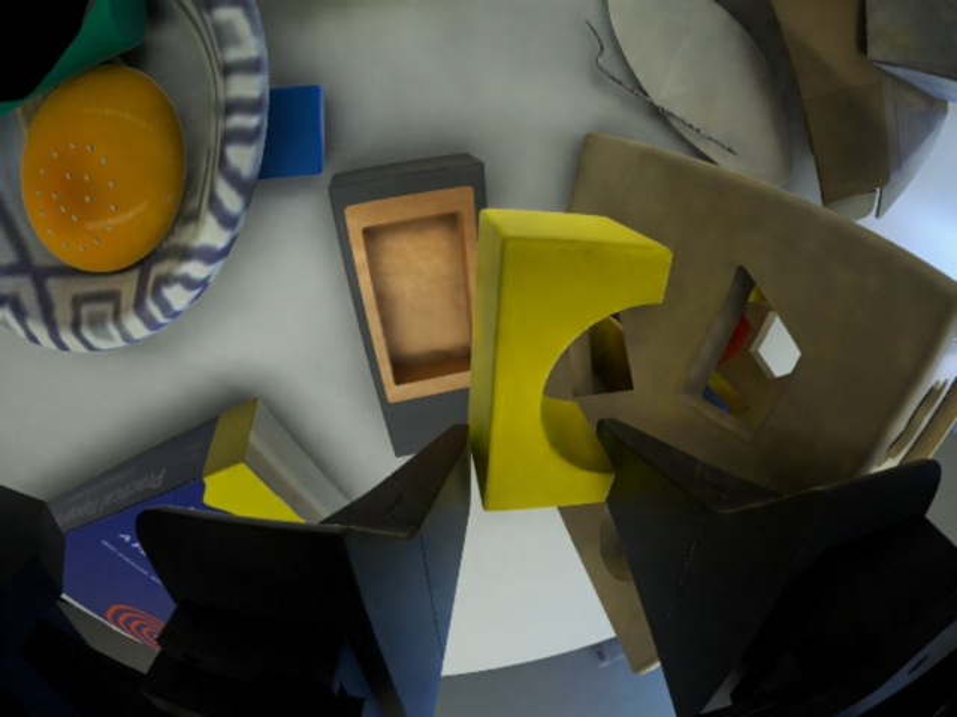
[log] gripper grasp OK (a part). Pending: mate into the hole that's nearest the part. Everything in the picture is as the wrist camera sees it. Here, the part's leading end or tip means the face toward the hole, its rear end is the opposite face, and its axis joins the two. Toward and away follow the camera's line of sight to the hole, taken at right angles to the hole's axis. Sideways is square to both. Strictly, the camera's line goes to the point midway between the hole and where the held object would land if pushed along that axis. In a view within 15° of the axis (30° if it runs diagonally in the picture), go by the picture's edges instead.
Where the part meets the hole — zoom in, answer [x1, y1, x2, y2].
[300, 30, 750, 480]
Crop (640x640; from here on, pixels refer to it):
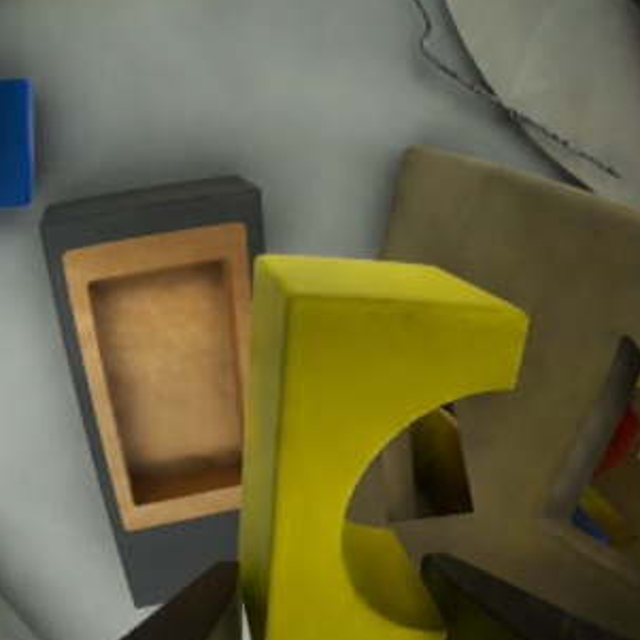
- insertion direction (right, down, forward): [-0.24, -0.55, 0.80]

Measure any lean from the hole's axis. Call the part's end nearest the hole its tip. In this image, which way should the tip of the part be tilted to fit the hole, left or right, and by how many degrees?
Left, 5 degrees
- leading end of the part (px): x=329, y=432

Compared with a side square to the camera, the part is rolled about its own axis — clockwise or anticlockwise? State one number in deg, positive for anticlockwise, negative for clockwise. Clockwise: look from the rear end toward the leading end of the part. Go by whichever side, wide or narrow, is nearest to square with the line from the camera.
-31

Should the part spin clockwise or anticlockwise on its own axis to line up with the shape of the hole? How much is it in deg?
anticlockwise, 8°
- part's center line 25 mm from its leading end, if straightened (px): x=389, y=523
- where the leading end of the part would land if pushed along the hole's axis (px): x=259, y=329
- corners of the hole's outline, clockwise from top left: x=85, y=281, x=230, y=257, x=251, y=482, x=134, y=507
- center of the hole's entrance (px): x=176, y=392
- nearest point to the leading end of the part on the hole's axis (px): x=214, y=516
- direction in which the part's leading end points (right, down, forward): [-0.12, -0.49, 0.86]

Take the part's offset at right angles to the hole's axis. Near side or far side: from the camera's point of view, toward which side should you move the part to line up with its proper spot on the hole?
Far side

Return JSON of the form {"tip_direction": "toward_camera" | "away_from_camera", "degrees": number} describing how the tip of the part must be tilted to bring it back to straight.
{"tip_direction": "toward_camera", "degrees": 7}

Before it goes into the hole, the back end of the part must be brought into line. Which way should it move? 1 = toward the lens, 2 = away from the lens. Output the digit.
2
